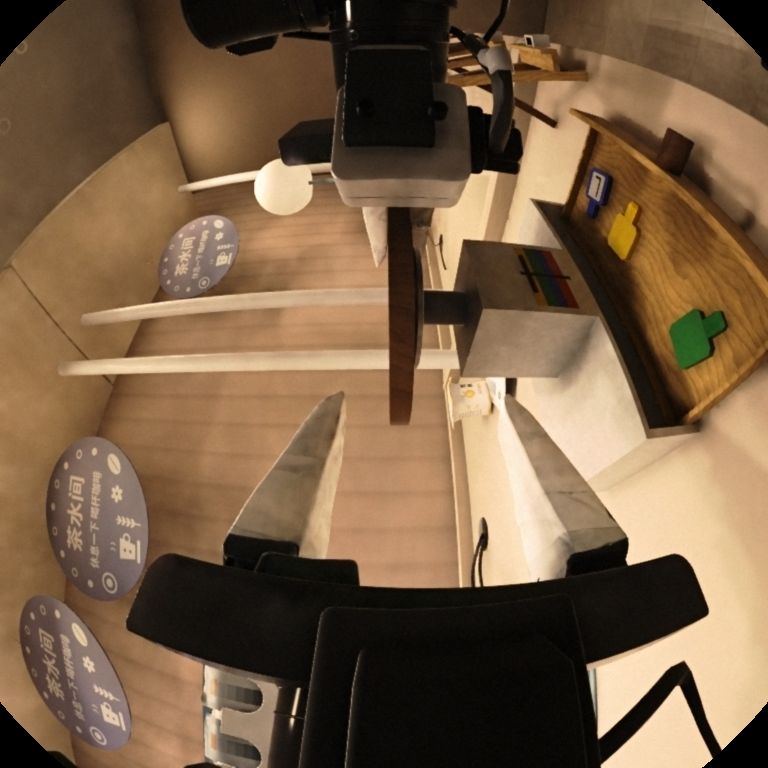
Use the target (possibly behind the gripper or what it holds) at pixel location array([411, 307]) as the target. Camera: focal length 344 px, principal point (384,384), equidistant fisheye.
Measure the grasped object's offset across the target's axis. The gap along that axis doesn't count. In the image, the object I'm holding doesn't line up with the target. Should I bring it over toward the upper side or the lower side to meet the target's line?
upper
